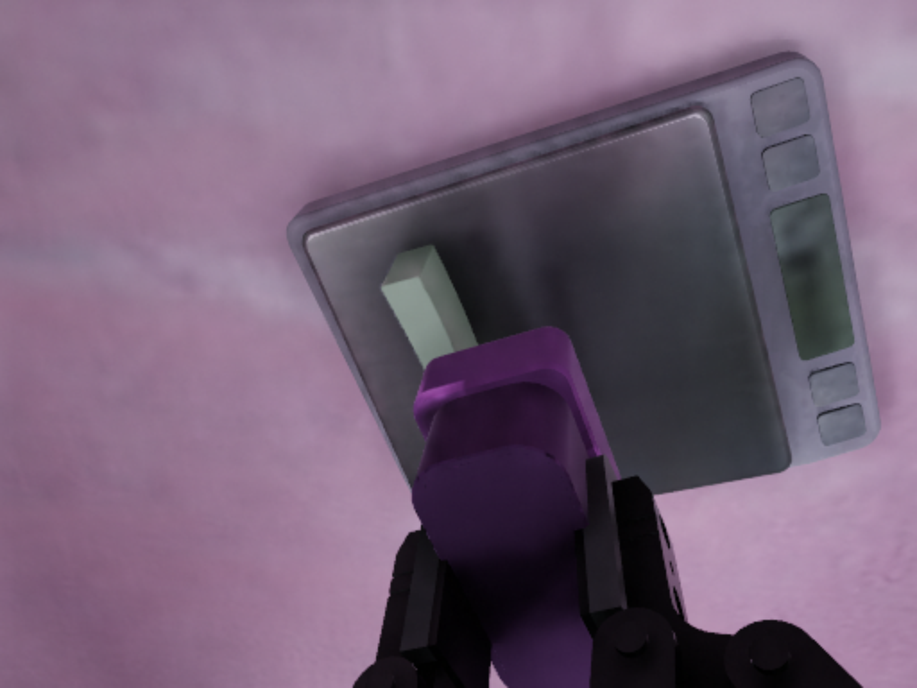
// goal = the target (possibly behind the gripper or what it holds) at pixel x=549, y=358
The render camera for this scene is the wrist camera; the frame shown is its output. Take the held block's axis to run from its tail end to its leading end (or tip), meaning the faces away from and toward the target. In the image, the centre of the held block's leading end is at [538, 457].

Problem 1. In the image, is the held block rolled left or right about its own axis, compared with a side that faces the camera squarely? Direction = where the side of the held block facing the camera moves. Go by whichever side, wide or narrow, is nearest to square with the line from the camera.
left

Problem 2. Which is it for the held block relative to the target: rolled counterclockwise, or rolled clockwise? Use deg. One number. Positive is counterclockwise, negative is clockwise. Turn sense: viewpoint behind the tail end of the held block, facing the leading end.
1

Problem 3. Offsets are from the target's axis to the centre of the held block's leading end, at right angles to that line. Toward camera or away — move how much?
8 mm toward the camera.

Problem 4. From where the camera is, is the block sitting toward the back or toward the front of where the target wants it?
back
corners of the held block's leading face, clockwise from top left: [420, 358], [563, 317], [647, 548], [518, 573]
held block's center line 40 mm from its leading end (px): [528, 587]
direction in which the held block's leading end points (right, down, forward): [0.13, -0.46, 0.88]
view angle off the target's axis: 30°
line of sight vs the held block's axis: 36°
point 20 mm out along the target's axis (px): [546, 402]
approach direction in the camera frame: [0.13, -0.48, 0.87]
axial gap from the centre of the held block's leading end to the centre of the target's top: 30 mm
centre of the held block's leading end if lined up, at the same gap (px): [544, 426]
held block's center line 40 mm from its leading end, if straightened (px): [528, 590]
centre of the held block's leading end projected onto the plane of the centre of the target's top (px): [544, 387]
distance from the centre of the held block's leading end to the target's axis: 8 mm
